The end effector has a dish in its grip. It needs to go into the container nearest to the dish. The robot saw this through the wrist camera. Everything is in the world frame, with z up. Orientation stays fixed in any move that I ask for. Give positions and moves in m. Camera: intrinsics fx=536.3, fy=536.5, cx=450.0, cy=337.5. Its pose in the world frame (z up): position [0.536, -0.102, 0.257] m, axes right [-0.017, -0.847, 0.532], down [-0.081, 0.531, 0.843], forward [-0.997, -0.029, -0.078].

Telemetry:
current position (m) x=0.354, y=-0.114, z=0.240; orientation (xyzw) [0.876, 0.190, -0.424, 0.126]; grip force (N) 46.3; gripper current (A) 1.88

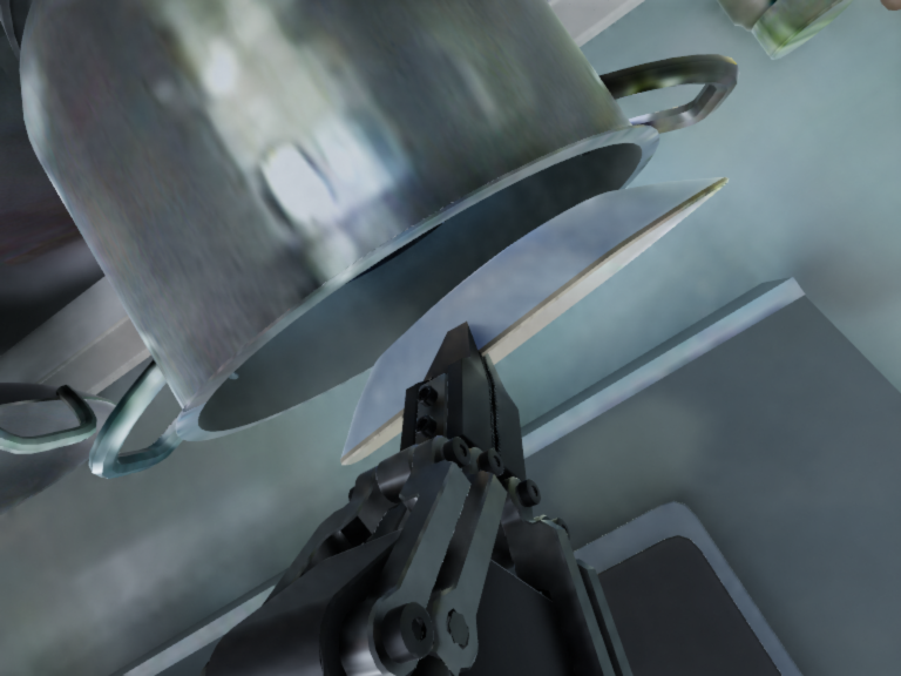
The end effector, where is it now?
x=0.354, y=-0.114, z=0.240
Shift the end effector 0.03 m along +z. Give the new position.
x=0.354, y=-0.114, z=0.270
